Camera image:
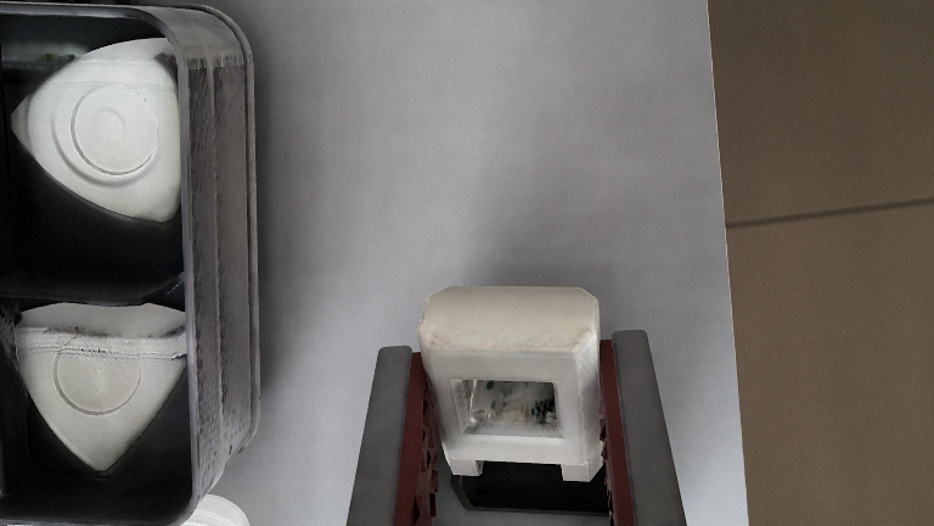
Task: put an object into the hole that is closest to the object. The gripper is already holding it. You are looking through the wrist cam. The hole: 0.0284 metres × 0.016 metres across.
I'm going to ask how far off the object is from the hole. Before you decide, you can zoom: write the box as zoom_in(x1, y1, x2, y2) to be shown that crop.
zoom_in(350, 116, 760, 526)
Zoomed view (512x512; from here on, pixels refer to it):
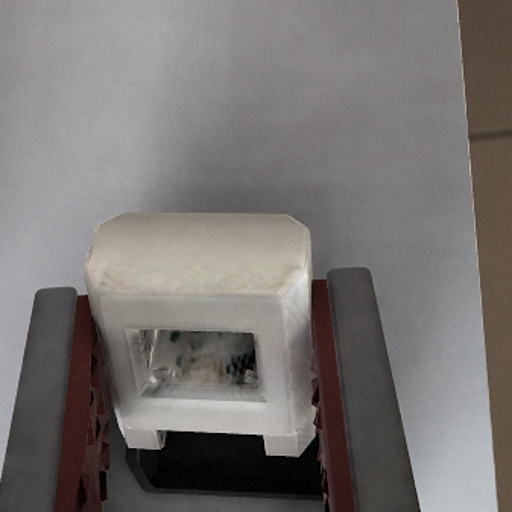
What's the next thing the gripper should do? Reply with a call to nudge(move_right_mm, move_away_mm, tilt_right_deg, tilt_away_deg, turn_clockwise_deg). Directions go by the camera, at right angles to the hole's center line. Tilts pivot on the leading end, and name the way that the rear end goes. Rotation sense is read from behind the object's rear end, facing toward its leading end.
nudge(2.8, 0.6, 8, -2, -6)
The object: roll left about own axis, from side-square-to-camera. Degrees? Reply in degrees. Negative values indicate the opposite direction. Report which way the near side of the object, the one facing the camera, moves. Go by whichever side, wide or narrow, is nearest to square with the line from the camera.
+12.9
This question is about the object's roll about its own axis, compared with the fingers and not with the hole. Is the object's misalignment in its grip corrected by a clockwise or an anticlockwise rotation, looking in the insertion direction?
Anticlockwise
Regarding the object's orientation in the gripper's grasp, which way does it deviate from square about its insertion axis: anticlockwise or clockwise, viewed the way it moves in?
Clockwise
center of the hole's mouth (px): [238, 442]
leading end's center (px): [219, 425]
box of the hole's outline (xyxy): [135, 393, 341, 495]
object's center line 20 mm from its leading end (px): [204, 325]
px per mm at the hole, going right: 7.2
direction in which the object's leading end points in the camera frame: [0.13, 0.77, 0.63]
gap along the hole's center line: 4.3 mm
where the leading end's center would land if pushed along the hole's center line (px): [217, 443]
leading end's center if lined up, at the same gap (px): [239, 424]
